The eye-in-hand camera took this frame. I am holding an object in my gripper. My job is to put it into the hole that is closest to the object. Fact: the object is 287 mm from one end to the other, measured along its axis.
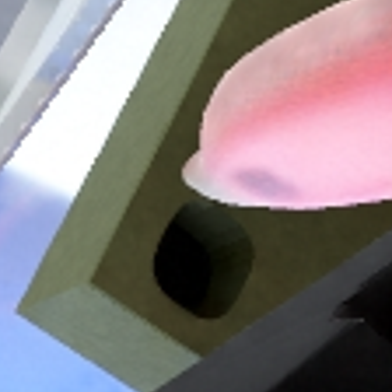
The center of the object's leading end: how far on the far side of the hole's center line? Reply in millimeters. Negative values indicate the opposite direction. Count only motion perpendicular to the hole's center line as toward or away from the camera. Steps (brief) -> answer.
Leading end at (199, 173), hole at (204, 259)
Gap along the axis ≈ 9.9 mm
Pushed straight in, it lands at (158, 191)
Its miss has a component of 16.4 px closer to the camera
Scale that way ≈ 6.66 px/mm
Offset = 16.4 / 6.66 = 2.5 mm
So: -2.5
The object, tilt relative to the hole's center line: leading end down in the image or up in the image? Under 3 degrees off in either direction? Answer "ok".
ok
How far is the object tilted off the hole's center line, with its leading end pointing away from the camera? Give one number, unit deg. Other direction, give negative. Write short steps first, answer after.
If it were straight, the object would be seen about 35° from end-on
It's seen about 28° from end-on
Its rear end leans 35 - 28 = 7° closer to the camera, so its leading end points farther from the camera
So: 7
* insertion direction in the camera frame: [-0.65, 0.28, 0.71]
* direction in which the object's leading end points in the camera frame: [-0.58, 0.21, 0.79]
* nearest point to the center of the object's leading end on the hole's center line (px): (246, 243)
